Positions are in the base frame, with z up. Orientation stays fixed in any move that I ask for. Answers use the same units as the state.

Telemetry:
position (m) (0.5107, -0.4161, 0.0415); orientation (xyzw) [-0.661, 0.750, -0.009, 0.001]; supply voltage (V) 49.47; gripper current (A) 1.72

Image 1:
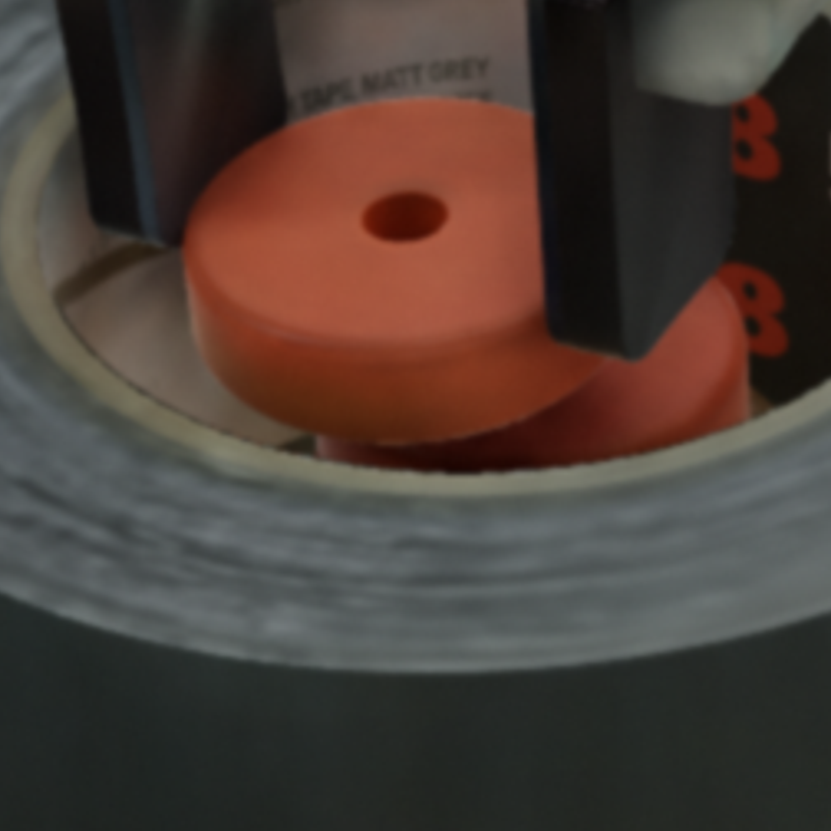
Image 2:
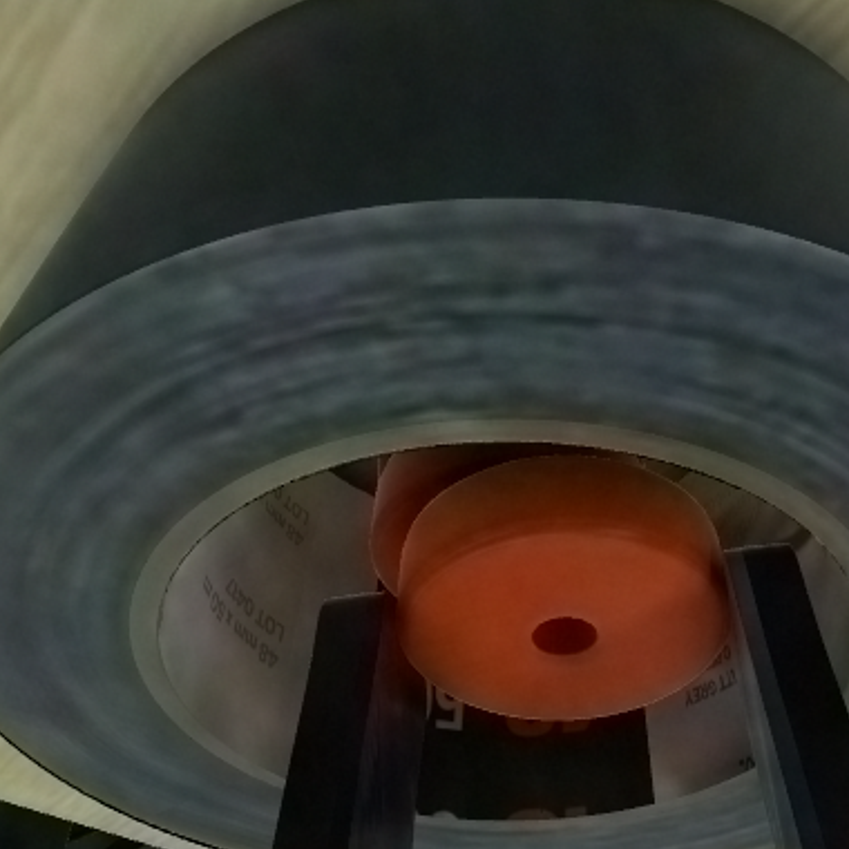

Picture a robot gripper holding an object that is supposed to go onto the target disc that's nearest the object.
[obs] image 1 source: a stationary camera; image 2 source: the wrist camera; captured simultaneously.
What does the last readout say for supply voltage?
49.47 V
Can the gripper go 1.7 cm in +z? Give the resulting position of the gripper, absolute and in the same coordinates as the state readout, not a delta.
(0.5107, -0.4161, 0.0585)
